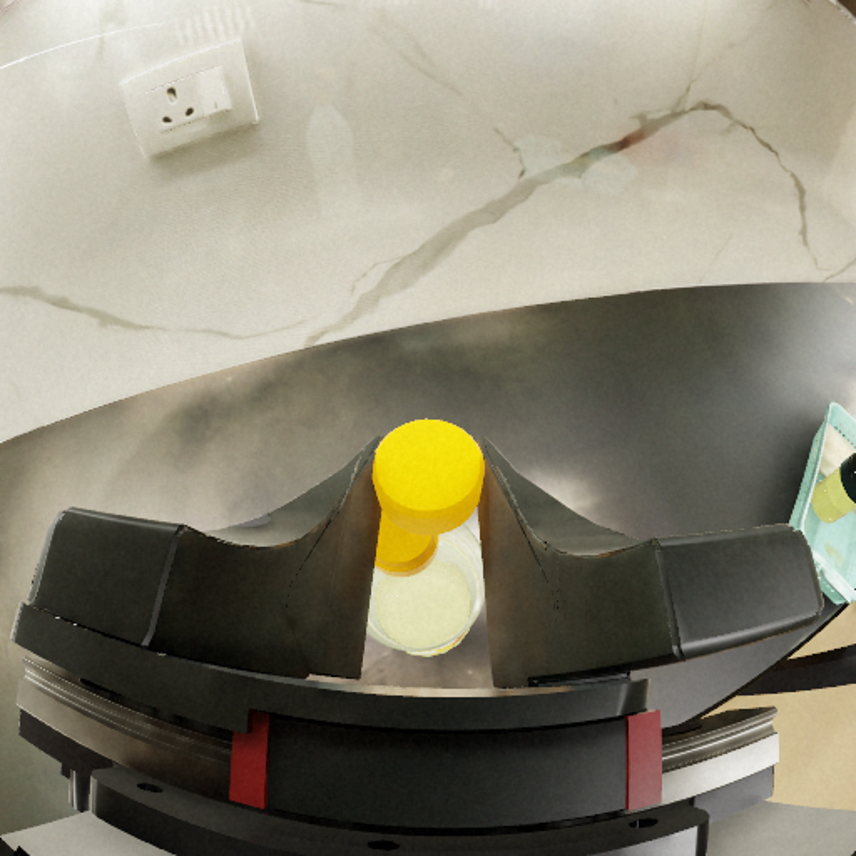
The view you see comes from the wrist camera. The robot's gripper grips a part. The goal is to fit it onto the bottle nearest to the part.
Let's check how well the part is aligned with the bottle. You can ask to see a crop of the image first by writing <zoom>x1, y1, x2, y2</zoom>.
<zoom>310, 390, 570, 650</zoom>
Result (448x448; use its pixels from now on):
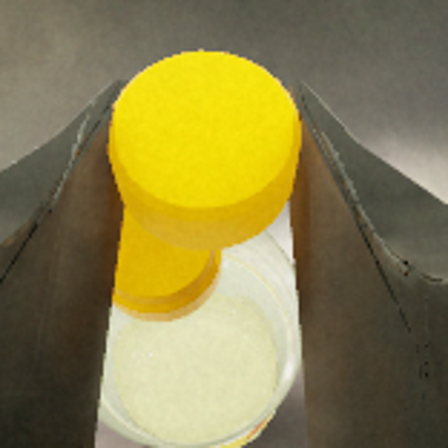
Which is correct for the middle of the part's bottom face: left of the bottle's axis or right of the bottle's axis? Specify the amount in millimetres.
right, 13 mm
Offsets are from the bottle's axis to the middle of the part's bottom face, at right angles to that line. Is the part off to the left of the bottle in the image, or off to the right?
It's off to the right.
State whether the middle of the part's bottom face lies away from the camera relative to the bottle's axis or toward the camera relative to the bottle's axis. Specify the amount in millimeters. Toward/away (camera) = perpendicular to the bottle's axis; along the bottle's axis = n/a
away, 1 mm
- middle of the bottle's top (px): (151, 239)
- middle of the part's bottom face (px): (205, 168)
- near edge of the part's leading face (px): (223, 250)
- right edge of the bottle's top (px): (212, 228)
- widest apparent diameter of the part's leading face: 177 px
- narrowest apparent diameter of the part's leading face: 158 px
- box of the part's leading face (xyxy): [116, 93, 293, 251]
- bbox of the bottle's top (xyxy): [92, 184, 212, 297]
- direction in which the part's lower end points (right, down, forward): [0.02, 0.57, 0.82]
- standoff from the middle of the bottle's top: 31 mm
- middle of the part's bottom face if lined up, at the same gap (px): (135, 184)
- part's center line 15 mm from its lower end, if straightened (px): (202, 130)
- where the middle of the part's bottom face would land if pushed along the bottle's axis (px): (210, 225)
